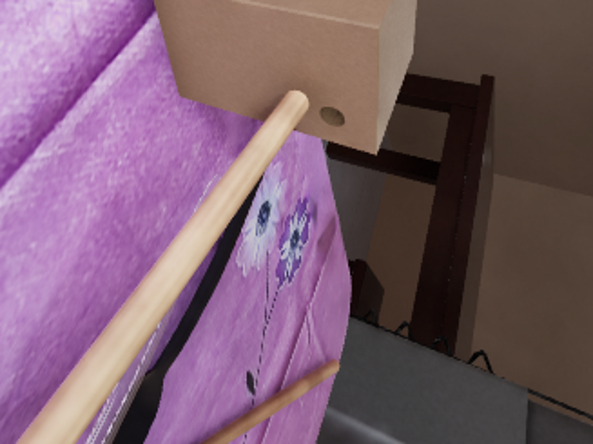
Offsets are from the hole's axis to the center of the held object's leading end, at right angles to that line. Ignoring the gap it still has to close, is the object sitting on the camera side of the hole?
Yes
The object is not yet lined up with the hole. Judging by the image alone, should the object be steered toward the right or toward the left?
Toward the right
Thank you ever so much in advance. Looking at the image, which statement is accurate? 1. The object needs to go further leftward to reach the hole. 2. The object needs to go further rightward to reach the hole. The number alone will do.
2
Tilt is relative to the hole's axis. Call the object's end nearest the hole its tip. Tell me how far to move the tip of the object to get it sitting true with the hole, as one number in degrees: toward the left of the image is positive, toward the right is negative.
5°
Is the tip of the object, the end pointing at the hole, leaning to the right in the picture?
Yes
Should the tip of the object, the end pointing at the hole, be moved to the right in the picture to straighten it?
No
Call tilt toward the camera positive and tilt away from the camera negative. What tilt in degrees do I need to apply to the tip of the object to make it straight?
+8°
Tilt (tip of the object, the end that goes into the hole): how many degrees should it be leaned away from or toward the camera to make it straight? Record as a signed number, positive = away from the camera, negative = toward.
-8°
